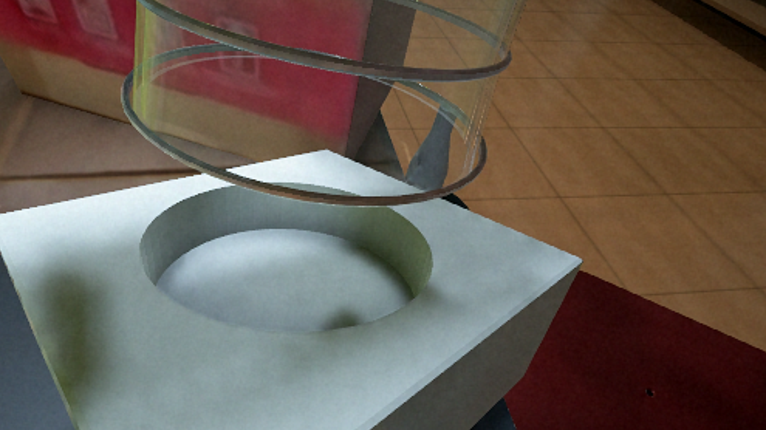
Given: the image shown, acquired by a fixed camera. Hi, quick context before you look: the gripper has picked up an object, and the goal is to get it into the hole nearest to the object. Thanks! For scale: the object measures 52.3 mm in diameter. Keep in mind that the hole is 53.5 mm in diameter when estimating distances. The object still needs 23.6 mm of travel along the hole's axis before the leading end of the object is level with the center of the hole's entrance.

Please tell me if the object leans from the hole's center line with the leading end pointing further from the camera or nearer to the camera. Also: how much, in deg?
Further, 8.6°
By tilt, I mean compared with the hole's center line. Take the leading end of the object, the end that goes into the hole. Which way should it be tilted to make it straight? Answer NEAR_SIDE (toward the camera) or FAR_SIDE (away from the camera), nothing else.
NEAR_SIDE
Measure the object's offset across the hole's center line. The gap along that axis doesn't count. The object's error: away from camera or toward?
Toward the camera.
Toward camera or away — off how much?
3.7 mm toward the camera.
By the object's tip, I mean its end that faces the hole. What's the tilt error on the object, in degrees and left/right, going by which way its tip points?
5.1° left
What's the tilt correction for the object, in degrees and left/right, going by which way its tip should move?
5.1° right
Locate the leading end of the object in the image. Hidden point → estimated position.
(311, 112)
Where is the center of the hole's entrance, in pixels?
(290, 236)
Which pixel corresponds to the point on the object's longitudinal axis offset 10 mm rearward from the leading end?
(323, 39)
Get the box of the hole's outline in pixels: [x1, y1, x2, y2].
[139, 182, 432, 331]
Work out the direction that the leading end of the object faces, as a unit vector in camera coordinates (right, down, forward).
[-0.16, 0.73, 0.67]
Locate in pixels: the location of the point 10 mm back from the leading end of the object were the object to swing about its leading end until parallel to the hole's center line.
(317, 36)
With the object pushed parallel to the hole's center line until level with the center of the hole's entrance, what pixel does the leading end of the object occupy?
(302, 246)
